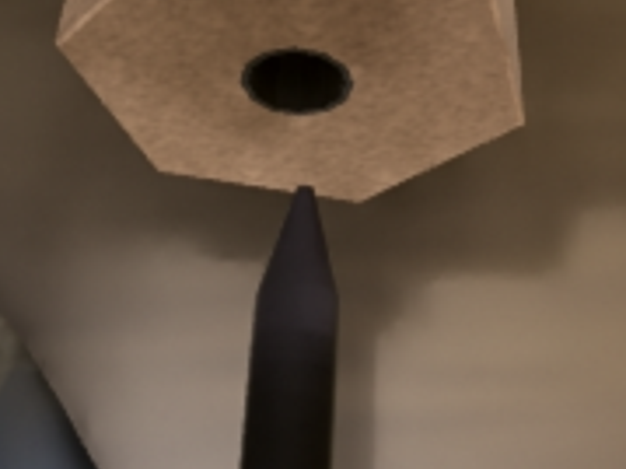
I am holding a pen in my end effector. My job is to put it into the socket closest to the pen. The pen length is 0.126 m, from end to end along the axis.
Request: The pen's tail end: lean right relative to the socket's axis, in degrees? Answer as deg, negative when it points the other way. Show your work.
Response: Leading end at (305, 188)
20 mm back along its center line: (292, 369)
If it were straight, that would be at (294, 361)
The difference has a component of 0.8 px left
At about 9.97 px/mm, that's 0.8 / 9.97 = 0.1 mm
Its tail end leans asin(0.1 / 20) = 0° that way
So: 0
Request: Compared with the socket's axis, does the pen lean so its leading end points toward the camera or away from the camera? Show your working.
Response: Leading end at (305, 188)
20 mm back along its center line: (292, 369)
If it were straight, that would be at (294, 361)
The difference has a component of 9.5 px away from the camera
At about 3.64 px/mm, that's 9.5 / 3.64 = 2.6 mm
Its tail end leans asin(2.6 / 20) = 7° that way, so its leading end points toward the camera
So: Toward
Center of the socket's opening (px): (296, 83)
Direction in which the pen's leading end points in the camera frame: [0.07, -0.97, 0.24]
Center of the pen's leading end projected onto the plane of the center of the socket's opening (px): (311, 85)
